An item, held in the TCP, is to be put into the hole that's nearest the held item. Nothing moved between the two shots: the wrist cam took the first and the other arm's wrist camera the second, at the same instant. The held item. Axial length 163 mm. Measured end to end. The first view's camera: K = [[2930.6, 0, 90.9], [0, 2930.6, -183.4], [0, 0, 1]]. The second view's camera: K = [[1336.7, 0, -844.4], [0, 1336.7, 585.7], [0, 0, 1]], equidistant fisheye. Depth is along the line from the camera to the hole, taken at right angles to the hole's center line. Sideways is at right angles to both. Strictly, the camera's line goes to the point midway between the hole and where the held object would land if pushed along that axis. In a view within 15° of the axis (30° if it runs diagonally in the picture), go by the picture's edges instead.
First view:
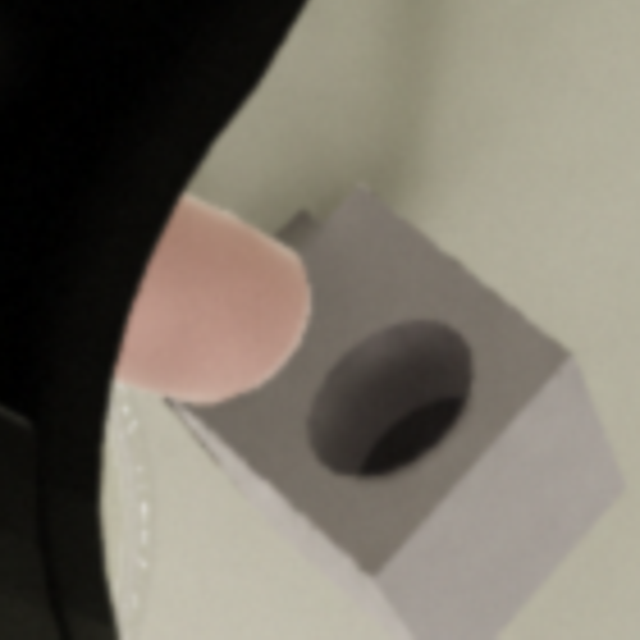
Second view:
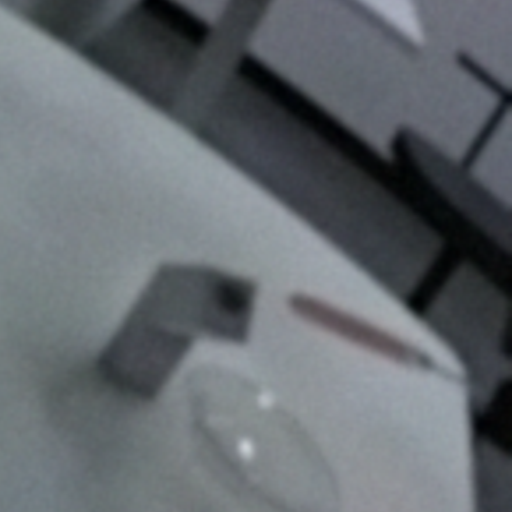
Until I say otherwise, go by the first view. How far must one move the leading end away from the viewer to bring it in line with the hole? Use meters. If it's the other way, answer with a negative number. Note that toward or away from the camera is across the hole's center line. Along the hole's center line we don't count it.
0.0041
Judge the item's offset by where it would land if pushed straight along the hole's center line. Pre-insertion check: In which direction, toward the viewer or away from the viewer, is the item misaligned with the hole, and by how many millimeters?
Toward the viewer, 4.1 mm
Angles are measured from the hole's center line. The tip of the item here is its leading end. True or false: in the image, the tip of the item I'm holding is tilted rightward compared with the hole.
True
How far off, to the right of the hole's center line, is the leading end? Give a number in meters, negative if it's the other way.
-0.0058
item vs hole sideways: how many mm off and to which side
5.8 mm, left
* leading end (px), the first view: (271, 338)
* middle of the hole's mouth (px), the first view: (390, 398)
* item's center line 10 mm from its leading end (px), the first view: (201, 308)
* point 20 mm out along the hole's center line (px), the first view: (347, 323)
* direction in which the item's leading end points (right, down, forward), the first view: [0.57, 0.36, 0.74]
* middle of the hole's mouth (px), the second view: (230, 298)
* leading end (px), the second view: (292, 301)
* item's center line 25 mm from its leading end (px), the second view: (338, 323)
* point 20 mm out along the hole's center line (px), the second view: (256, 300)
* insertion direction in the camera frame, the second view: [0.21, -0.23, 0.95]
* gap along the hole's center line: 0.0354 m
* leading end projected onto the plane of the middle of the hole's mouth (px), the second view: (244, 297)
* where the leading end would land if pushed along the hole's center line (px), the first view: (357, 471)
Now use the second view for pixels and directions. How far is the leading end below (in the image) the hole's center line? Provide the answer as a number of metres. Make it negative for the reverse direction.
-0.0008
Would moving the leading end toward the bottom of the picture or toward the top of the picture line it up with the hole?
down
